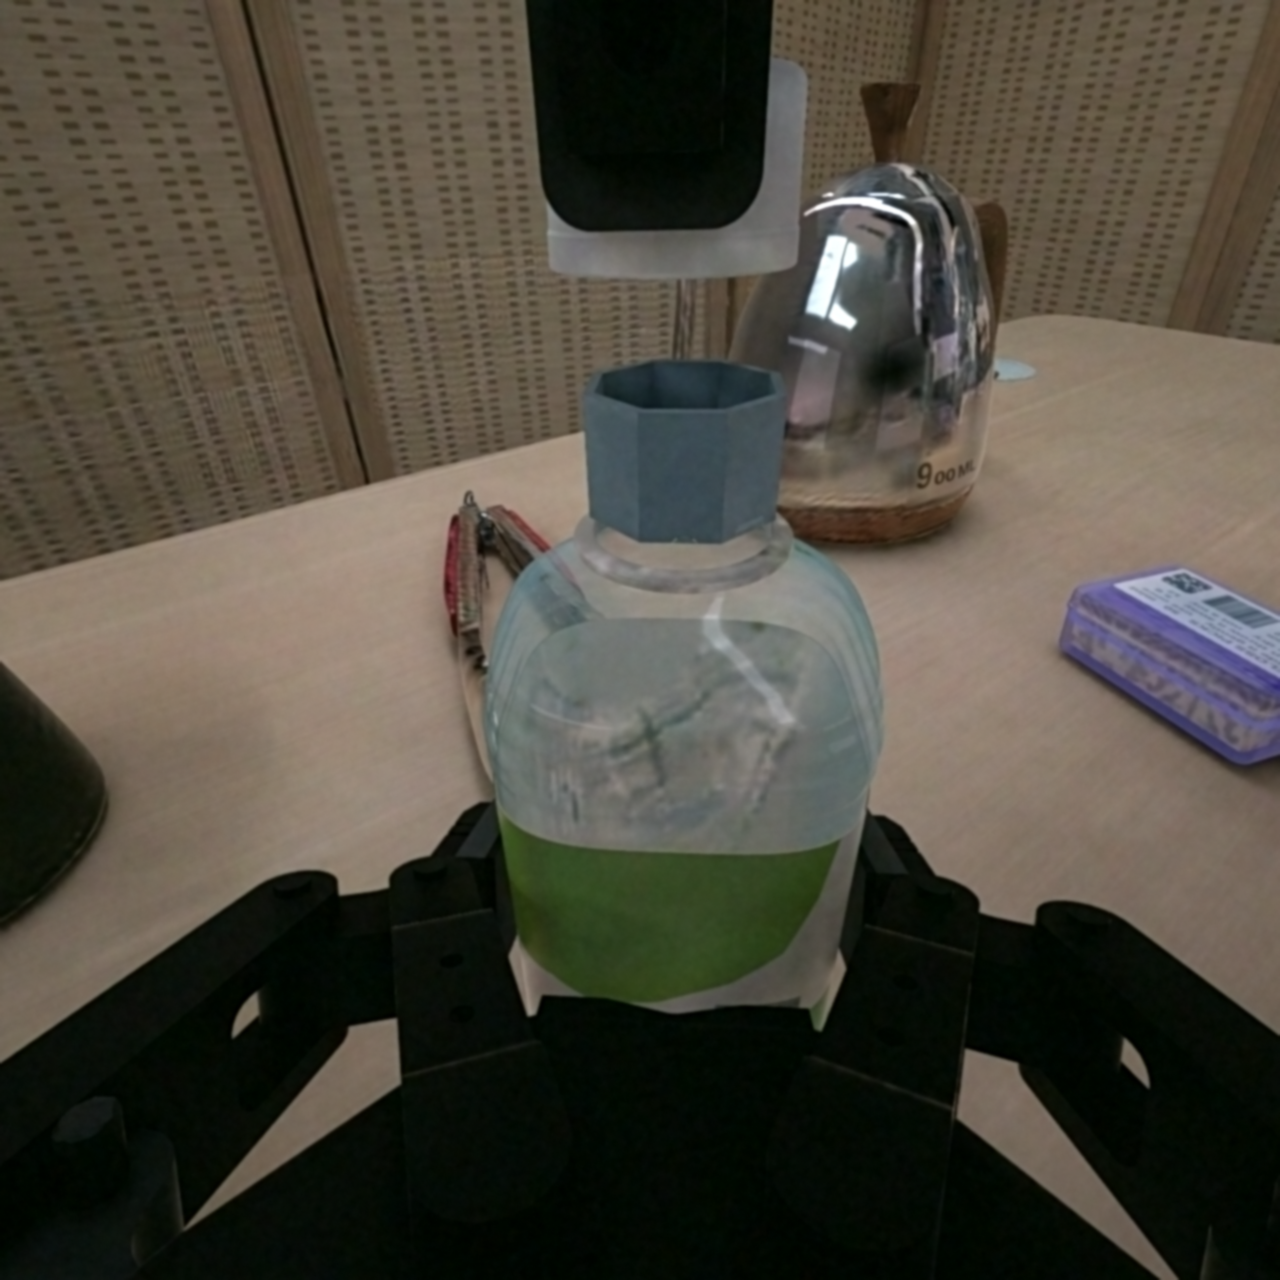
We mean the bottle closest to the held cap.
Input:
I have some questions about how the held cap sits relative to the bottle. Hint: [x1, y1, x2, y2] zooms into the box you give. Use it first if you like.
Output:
[460, 190, 820, 550]
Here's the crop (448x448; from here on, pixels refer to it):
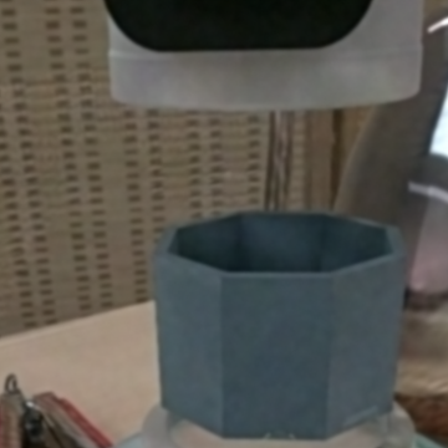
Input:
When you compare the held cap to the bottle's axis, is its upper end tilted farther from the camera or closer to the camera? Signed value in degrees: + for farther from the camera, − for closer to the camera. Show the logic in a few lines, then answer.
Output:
If it were straight, the held cap would be seen about 83° from end-on
It's seen about 85° from end-on
Its upper end leans 85 - 83 = 2° farther from the camera, so its leading end points closer to the camera
=> 2
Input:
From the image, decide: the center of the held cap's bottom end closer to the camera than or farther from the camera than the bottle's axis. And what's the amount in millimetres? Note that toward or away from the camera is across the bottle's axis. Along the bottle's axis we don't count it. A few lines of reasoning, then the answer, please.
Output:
Leading end at [264, 93], bottle at [280, 240]
Gap along the axis ≈ 12.6 mm
Pushed straight on, it lands at [263, 218]
Its miss has a component of 21.7 px farther from the camera
Scale that way ≈ 2.39 px/mm
Offset = 21.7 / 2.39 = 9.1 mm
=> farther, 9.1 mm
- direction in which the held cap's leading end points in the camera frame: [0.02, 0.84, 0.55]
